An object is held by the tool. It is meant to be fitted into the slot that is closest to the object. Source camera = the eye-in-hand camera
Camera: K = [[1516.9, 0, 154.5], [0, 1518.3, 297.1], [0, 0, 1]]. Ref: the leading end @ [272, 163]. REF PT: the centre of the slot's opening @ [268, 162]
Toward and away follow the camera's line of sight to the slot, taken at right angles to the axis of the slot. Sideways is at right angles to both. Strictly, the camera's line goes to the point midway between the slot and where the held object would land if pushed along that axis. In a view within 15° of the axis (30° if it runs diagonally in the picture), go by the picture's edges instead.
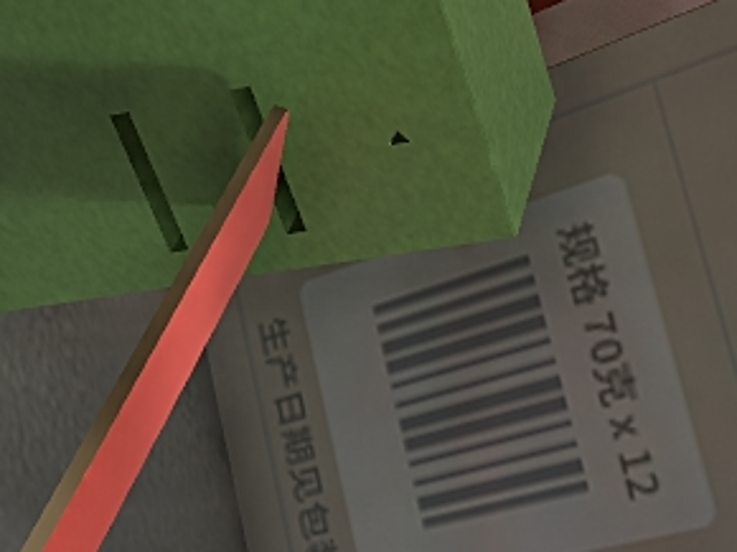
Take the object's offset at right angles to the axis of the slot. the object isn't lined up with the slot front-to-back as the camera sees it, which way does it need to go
back, away from the camera
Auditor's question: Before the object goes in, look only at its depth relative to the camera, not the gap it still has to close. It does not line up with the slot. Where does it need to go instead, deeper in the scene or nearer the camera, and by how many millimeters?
Deeper in the scene, 3.0 mm
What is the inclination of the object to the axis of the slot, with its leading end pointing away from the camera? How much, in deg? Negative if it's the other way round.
-10
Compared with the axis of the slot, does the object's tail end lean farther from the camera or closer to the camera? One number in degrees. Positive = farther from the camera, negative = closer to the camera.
10
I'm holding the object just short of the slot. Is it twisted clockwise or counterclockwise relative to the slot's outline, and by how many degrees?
Clockwise, 31 degrees.
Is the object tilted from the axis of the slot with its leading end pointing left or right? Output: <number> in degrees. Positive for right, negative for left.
0
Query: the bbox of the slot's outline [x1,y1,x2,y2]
[229, 85, 306, 234]
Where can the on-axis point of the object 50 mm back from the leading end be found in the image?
[90, 498]
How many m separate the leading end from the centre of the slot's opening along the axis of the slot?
0.0041 m
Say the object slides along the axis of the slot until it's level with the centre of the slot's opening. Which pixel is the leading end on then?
[282, 145]
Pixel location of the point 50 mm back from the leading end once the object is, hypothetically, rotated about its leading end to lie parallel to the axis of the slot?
[117, 449]
